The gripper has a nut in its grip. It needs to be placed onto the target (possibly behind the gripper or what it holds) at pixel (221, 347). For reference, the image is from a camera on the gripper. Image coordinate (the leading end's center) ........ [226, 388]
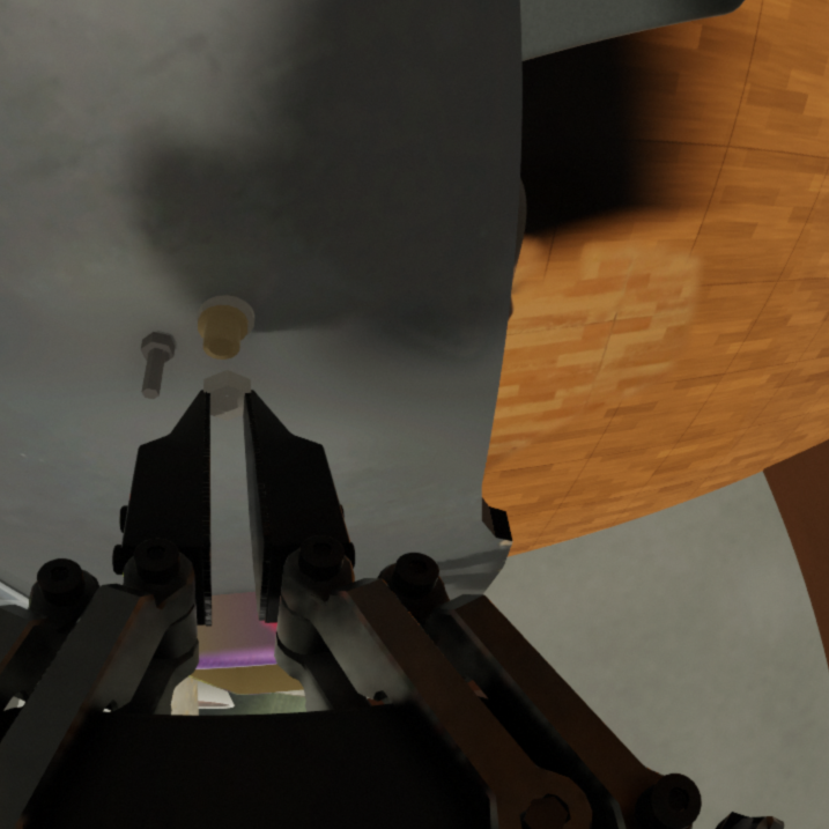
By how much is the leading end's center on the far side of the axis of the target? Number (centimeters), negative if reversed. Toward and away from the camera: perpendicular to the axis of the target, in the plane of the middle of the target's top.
-0.18
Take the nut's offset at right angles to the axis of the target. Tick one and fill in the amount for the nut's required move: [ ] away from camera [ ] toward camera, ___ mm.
Away from camera, 1.8 mm
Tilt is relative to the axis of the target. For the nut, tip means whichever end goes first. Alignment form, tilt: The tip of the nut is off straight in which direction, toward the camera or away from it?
The tip is off straight by 4° away from the camera.
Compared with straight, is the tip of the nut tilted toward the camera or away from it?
The tip is tilted 4° away from the camera.
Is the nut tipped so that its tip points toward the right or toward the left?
Its tip points toward the left.
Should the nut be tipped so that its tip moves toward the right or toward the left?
Its tip should move toward the right.
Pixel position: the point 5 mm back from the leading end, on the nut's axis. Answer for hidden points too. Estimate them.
[227, 403]
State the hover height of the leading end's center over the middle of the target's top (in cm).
1.52 cm
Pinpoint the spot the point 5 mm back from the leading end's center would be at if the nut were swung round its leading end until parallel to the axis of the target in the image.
[225, 404]
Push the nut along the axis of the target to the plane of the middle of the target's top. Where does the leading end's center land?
[229, 343]
